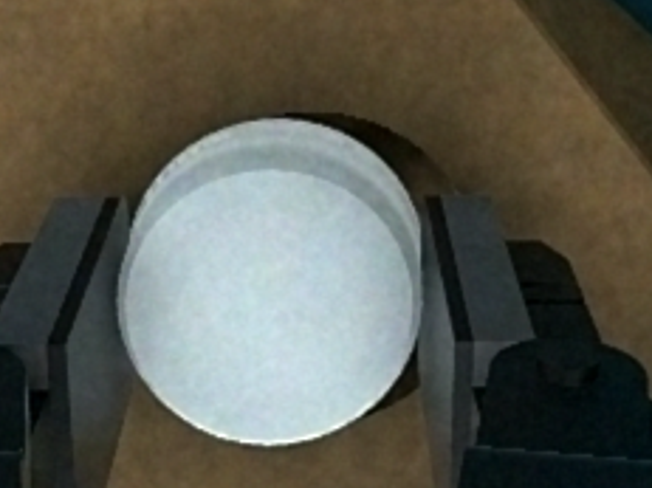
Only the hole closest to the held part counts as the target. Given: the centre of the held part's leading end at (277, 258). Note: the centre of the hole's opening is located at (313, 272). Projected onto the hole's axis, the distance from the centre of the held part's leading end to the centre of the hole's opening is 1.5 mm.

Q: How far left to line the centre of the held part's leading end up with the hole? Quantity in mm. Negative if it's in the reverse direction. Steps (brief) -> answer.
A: Leading end at (277, 258), hole at (313, 272)
Gap along the axis ≈ 1.5 mm
Pushed straight in, it lands at (277, 253)
Its miss has a component of 35.0 px left
Scale that way ≈ 9.3 px/mm
Offset = 35.0 / 9.3 = 3.8 mm
=> -3.8
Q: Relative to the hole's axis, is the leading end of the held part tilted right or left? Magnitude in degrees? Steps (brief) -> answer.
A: Leading end at (277, 258)
10 mm back along its center line: (275, 288)
If it were straight, that would be at (276, 288)
The difference has a component of 1.9 px left
At about 9.99 px/mm, that's 1.9 / 9.99 = 0.2 mm
Its back end leans asin(0.2 / 10) = 1° that way, so its leading end points right
=> Right, 1°
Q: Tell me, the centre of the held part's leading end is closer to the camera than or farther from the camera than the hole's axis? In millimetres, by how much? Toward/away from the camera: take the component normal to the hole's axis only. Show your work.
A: Leading end at (277, 258), hole at (313, 272)
Gap along the axis ≈ 1.5 mm
Pushed straight in, it lands at (277, 253)
Its miss has a component of 19.0 px closer to the camera
Scale that way ≈ 8.83 px/mm
Offset = 19.0 / 8.83 = 2.2 mm
=> Closer, 2.2 mm
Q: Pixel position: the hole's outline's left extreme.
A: (145, 274)
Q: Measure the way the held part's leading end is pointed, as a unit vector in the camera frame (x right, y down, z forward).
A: [-0.04, -0.25, 0.97]
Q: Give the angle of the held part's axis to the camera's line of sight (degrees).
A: 17°
